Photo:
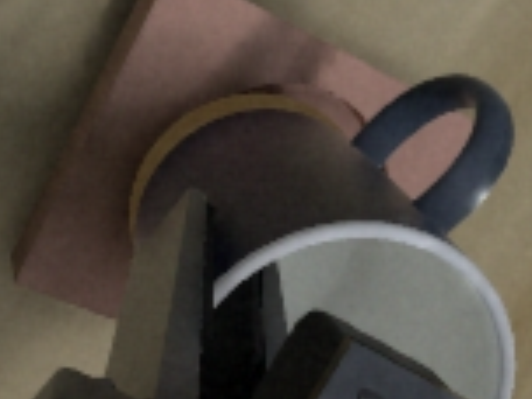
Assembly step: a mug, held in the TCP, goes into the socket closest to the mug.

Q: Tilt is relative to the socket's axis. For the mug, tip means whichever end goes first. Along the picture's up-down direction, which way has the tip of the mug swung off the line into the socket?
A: Upward

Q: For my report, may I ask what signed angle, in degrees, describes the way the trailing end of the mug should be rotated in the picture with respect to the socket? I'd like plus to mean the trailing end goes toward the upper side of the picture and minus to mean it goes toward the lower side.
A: +4°

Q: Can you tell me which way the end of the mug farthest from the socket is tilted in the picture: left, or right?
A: Left

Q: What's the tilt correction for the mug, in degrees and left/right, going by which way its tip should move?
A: 6° left
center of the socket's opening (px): [279, 199]
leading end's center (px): [250, 209]
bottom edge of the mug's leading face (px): [248, 318]
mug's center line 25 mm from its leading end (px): [267, 242]
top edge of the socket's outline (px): [281, 82]
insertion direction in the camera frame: [-0.28, -0.18, 0.94]
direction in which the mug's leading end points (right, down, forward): [-0.17, -0.25, 0.95]
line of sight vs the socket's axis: 27 deg
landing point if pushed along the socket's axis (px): [244, 202]
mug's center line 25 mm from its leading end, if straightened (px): [275, 236]
